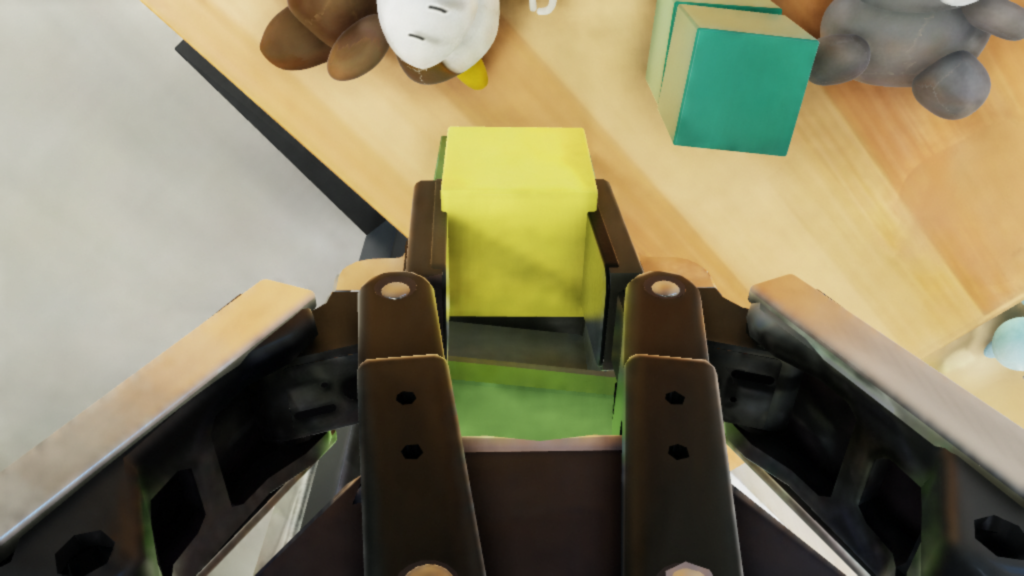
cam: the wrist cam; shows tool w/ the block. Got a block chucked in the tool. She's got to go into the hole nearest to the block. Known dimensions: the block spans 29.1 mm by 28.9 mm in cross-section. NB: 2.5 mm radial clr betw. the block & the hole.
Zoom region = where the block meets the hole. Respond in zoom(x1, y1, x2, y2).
zoom(320, 80, 720, 480)
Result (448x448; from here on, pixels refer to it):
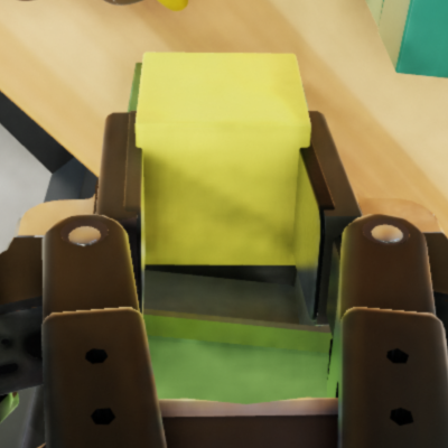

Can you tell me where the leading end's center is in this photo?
(218, 221)

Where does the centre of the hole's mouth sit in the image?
(229, 265)

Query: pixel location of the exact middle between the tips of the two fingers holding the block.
(218, 161)

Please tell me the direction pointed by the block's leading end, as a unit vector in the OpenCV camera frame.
[-0.02, 0.81, 0.58]

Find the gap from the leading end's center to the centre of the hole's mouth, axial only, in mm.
8.1 mm

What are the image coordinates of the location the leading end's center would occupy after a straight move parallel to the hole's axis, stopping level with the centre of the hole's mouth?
(212, 255)

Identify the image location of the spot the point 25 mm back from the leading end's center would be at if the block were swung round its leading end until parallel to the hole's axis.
(236, 104)

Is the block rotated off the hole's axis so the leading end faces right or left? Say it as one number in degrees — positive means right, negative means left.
+6.2

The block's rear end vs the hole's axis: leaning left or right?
Left

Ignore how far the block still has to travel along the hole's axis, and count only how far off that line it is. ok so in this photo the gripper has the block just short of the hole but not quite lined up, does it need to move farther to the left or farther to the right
farther to the right

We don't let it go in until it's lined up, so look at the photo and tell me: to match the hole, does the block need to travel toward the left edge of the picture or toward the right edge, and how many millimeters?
Toward the right edge, 3.6 mm

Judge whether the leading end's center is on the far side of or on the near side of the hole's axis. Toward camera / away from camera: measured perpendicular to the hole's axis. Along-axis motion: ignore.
Far side

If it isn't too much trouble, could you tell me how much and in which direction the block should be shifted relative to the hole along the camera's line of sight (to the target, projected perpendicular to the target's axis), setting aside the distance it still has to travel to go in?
2.5 mm toward the camera

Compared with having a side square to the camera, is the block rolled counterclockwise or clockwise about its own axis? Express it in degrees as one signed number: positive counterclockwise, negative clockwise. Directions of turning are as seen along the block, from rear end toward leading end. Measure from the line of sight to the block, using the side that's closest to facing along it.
+1.9

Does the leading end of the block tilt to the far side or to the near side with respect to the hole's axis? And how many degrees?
Far side, 4.1°

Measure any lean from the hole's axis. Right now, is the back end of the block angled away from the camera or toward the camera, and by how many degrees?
Toward the camera, 4.1 degrees
